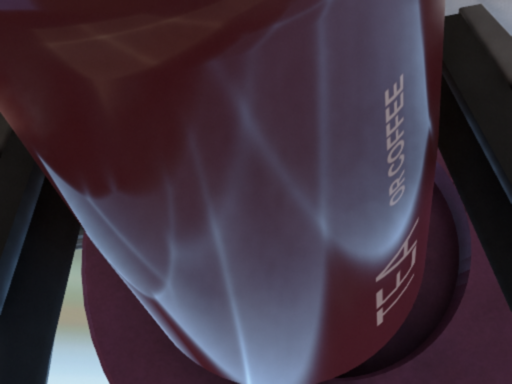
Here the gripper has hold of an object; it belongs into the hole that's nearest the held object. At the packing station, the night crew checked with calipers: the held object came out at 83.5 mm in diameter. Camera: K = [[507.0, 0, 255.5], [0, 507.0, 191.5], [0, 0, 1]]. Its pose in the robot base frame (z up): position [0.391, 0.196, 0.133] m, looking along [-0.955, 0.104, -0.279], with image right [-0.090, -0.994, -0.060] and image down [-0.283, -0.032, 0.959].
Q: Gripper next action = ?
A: Tilt the object's tail end 4 degrees right and 12 degrees down in the image, pivoting on its leading end. Move the object 16.5 mm right and 3.5 mm up in the image. Then push it straight in.
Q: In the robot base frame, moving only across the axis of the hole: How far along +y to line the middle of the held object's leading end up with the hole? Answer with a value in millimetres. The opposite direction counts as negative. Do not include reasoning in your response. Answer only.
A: -16.2
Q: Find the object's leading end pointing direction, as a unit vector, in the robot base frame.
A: [-0.98, -0.08, 0.20]
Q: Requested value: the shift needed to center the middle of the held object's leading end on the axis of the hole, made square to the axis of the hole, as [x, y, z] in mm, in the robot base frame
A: [0.0, -16.2, -4.5]
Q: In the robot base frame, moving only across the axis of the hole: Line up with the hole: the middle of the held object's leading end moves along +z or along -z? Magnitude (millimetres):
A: -z, 4.5 mm
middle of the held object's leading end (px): [278, 238]
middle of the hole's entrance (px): [330, 237]
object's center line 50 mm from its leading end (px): [250, 145]
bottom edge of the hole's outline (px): [337, 381]
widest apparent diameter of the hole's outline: 275 px
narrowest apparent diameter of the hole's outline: 265 px
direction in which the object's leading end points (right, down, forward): [0.15, 0.47, 0.87]
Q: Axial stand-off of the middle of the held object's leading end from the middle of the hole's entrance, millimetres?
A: Can't tell exactly from nearly end-on: roughly 11 to 29 mm. A look from the side would settle it.
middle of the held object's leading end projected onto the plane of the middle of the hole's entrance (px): [280, 248]
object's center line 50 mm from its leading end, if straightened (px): [266, 190]
